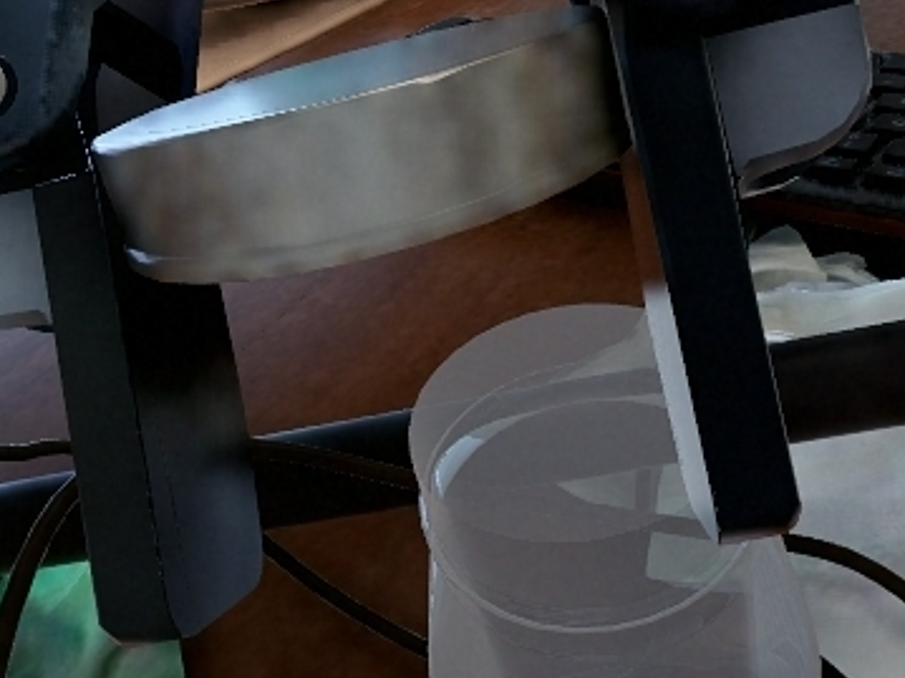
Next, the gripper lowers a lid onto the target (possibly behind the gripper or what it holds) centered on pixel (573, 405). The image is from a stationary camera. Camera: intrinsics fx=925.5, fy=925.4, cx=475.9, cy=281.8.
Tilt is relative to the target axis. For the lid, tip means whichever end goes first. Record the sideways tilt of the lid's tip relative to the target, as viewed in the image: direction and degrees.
Right, 2°

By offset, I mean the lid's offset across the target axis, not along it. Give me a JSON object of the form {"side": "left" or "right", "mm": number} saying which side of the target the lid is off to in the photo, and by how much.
{"side": "left", "mm": 13.2}

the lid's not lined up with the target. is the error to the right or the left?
to the left

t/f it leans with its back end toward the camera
false

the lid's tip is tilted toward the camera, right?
yes
